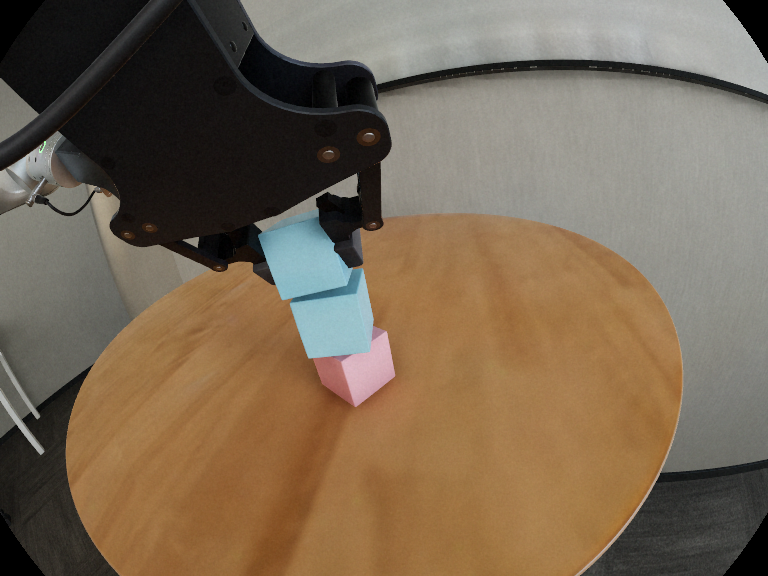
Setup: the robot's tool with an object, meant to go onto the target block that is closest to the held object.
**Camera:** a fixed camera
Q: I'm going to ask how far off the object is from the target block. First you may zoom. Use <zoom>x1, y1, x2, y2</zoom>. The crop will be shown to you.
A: <zoom>210, 190, 380, 360</zoom>
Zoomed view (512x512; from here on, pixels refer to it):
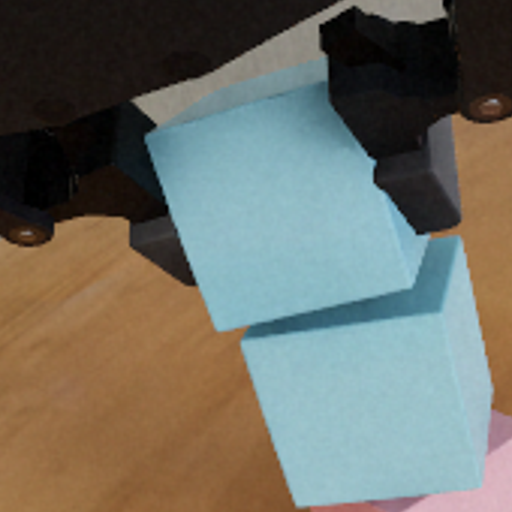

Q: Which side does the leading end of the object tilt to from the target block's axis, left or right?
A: right

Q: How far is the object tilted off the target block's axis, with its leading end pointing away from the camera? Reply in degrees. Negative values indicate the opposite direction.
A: -1.4
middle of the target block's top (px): (356, 282)
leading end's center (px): (333, 270)
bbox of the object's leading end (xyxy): [215, 215, 437, 334]
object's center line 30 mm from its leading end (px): (271, 83)
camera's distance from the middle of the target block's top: 14.1 cm
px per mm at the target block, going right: 6.5
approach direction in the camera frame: [0.16, 0.90, 0.40]
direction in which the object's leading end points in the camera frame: [0.24, 0.89, 0.39]
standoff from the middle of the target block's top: 2.6 mm
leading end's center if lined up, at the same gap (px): (352, 267)
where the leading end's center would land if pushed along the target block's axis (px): (337, 286)
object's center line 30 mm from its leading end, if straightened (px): (286, 79)
